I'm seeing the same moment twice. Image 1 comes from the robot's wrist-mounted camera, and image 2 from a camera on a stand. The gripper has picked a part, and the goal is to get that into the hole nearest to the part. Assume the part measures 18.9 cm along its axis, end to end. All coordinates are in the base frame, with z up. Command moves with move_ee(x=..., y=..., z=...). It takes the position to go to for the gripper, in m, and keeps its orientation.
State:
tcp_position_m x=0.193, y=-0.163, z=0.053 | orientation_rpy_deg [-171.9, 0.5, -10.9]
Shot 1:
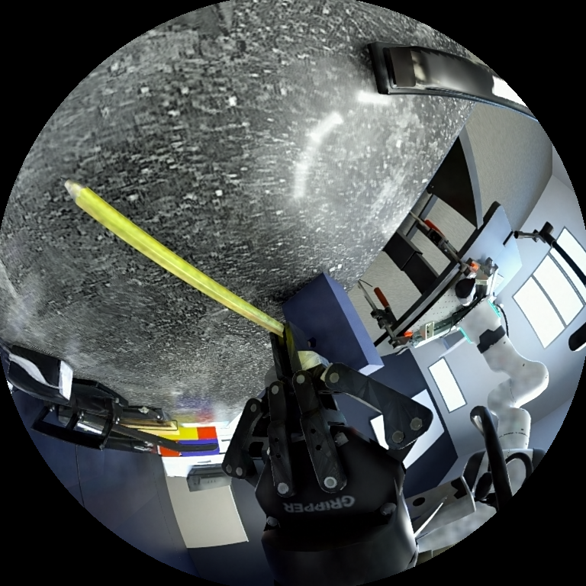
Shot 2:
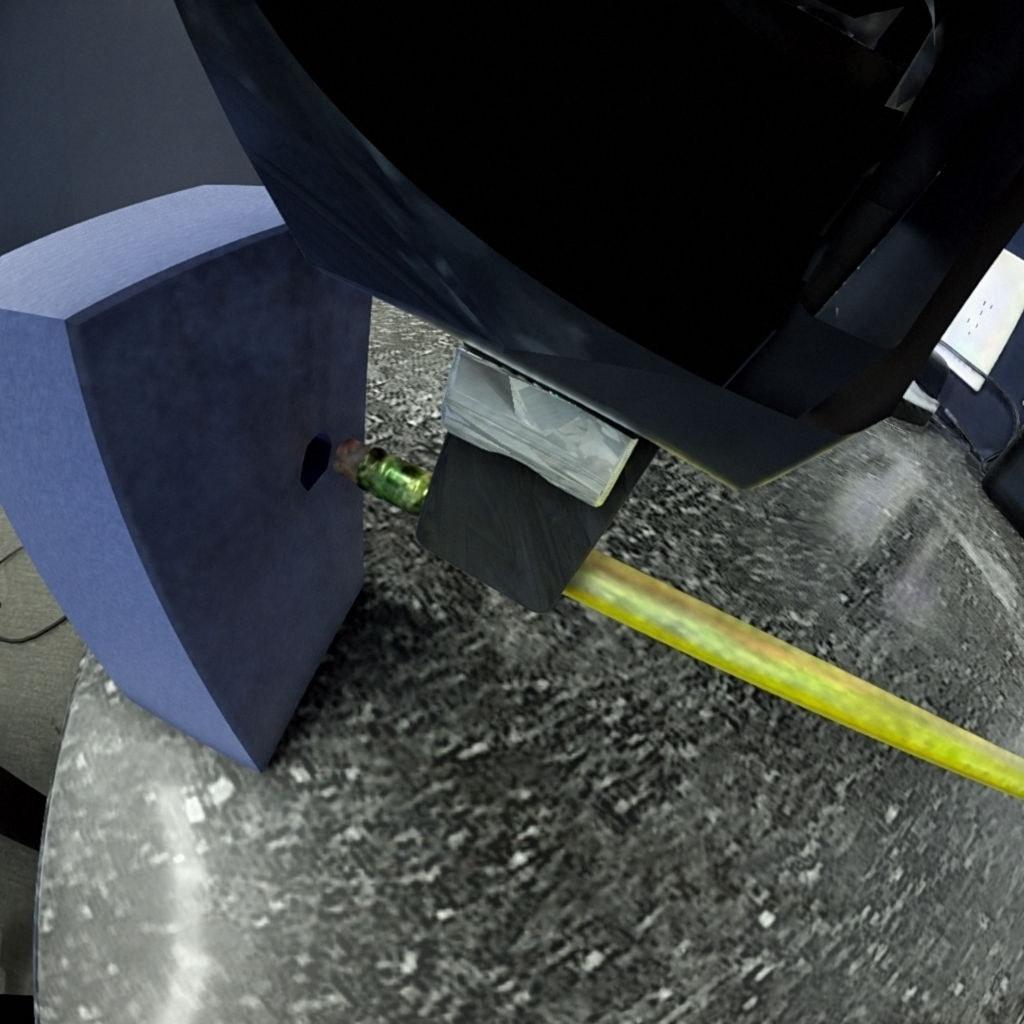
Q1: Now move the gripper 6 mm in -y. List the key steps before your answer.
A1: Now at x=0.193, y=-0.163, z=0.053
Move by x=0.000, y=-0.006, z=0.000
x: 0.193 + 0.000 = 0.193
y: -0.163 - 0.006 = -0.169
z: 0.053 + 0.000 = 0.053
Answer: move_ee(x=0.193, y=-0.169, z=0.053)
